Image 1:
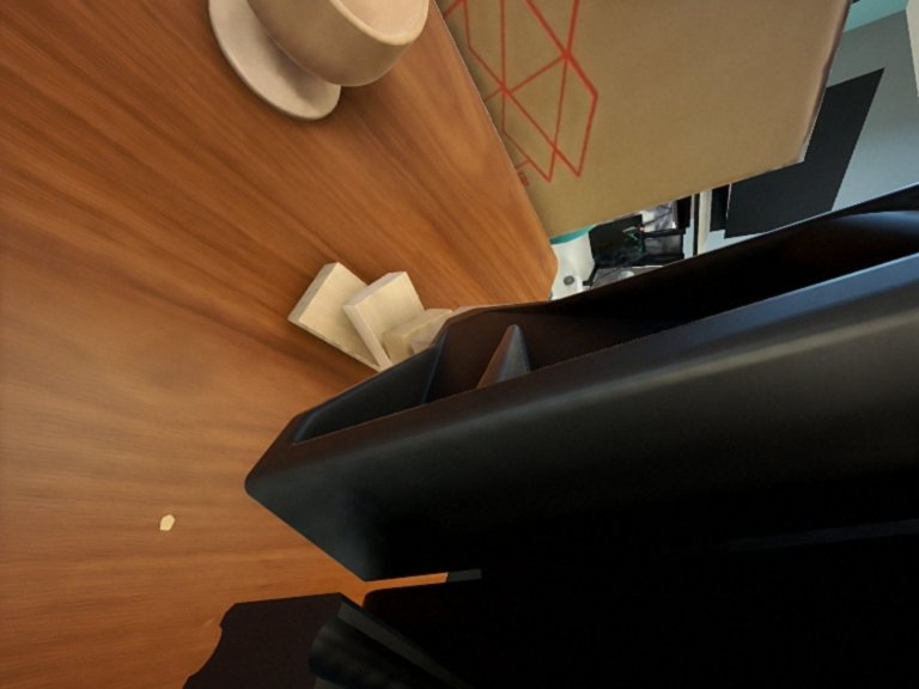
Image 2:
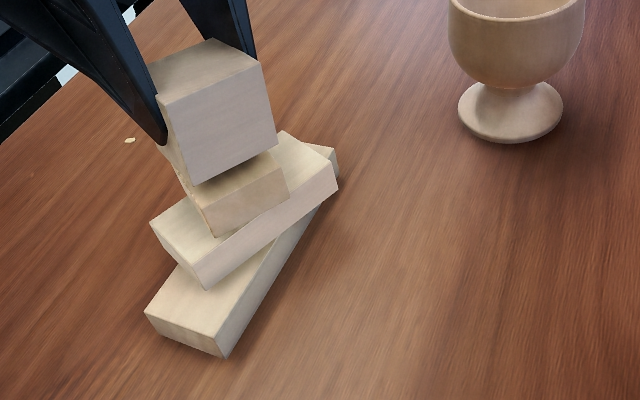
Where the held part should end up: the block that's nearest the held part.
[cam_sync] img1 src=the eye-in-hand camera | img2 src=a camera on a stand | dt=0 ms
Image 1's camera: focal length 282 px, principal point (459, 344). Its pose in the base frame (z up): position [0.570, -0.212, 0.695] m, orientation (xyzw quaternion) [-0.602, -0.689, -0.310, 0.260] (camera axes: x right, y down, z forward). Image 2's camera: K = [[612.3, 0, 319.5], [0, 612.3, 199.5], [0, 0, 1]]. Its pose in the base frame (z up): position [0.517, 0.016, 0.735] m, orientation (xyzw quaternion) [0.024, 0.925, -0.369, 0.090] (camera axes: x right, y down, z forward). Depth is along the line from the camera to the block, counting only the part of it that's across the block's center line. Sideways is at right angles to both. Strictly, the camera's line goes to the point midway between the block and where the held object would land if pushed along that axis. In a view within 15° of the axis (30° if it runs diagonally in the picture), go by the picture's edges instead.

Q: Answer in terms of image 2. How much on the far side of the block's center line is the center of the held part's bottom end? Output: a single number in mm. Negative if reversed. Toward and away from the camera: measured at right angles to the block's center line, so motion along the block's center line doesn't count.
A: 0
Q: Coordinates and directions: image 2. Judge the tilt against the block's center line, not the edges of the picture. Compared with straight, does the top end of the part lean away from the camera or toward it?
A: away
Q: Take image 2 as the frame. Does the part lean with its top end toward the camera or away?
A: away
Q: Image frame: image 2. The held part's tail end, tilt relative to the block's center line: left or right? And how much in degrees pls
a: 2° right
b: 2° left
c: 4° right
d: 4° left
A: c
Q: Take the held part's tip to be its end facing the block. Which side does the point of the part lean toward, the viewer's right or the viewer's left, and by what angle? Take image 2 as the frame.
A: The viewer's left, 4°
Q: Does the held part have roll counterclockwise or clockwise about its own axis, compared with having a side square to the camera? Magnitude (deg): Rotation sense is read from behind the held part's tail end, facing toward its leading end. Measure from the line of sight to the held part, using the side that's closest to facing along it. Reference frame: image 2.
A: 17° counterclockwise
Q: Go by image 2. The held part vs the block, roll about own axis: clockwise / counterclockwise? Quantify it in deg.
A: 5° counterclockwise
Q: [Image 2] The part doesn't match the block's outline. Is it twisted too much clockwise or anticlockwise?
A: anticlockwise
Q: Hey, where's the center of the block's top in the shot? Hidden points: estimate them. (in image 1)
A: (438, 352)
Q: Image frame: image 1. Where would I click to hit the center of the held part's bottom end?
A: (450, 354)
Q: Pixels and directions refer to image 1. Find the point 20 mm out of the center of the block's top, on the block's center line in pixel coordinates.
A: (473, 359)
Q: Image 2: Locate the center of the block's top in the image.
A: (223, 162)
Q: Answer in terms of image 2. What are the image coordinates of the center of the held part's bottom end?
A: (217, 147)
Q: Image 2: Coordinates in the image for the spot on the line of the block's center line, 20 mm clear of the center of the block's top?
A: (203, 114)
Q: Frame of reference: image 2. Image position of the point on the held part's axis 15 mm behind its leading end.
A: (204, 106)
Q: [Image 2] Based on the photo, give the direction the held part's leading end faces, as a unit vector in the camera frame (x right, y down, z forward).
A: [0.16, 0.77, 0.62]
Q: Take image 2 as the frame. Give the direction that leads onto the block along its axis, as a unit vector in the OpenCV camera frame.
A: [0.18, 0.68, 0.71]
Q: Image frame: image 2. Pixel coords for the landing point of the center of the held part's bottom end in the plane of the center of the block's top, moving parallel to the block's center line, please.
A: (223, 162)
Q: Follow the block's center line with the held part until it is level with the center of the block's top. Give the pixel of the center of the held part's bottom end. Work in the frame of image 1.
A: (438, 351)
